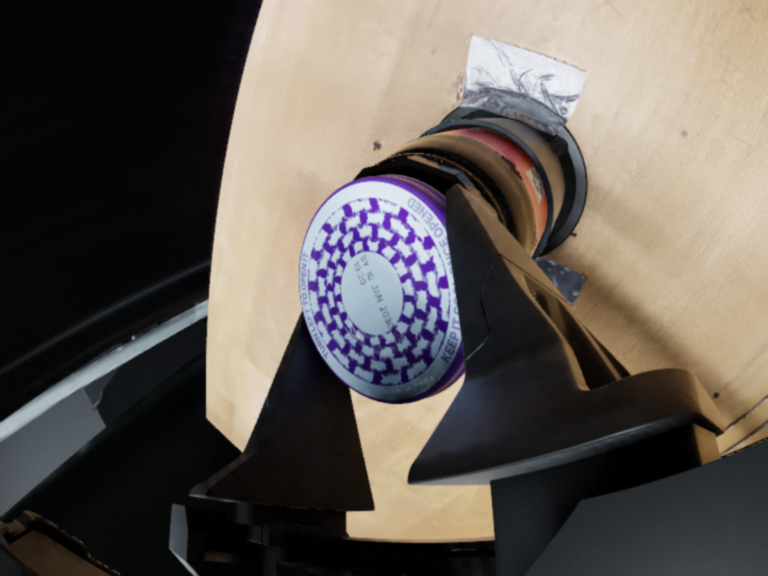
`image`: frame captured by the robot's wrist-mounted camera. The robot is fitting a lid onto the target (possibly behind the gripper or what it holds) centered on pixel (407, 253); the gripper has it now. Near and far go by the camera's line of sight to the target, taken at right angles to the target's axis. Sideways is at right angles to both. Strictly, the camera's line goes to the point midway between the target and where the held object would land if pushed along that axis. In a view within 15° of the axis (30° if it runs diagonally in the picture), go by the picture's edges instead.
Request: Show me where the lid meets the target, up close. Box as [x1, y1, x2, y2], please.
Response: [170, 0, 620, 450]
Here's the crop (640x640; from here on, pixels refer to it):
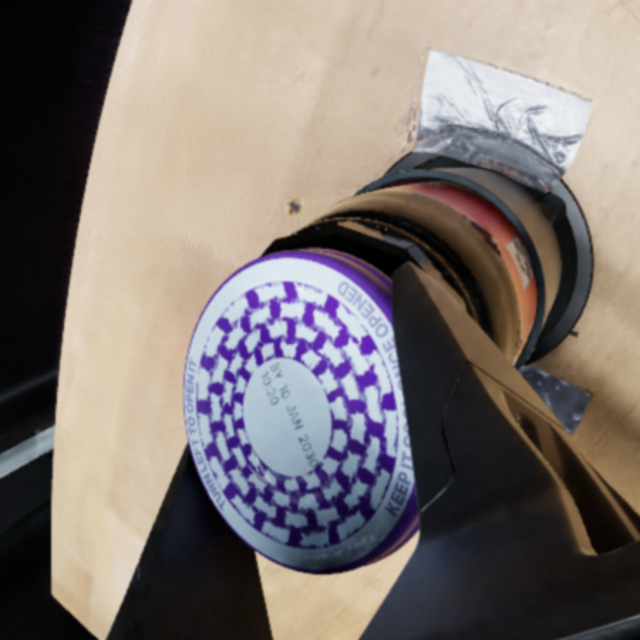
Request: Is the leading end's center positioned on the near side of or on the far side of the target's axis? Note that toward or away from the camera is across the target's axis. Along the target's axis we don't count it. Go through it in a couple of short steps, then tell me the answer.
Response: Leading end at [306, 413], target at [337, 360]
Gap along the axis ≈ 14.5 mm
Pushed straight on, it lands at [336, 386]
Its miss has a component of 17.3 px to the far side
Scale that way ≈ 3.66 px/mm
Offset = 17.3 / 3.66 = 4.7 mm
Final answer: far side
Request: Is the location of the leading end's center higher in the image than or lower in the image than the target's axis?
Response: lower
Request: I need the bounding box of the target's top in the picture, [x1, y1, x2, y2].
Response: [229, 226, 469, 476]
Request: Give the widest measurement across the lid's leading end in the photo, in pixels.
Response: 321
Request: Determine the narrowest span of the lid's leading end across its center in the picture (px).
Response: 248
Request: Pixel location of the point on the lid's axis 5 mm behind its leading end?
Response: [289, 416]
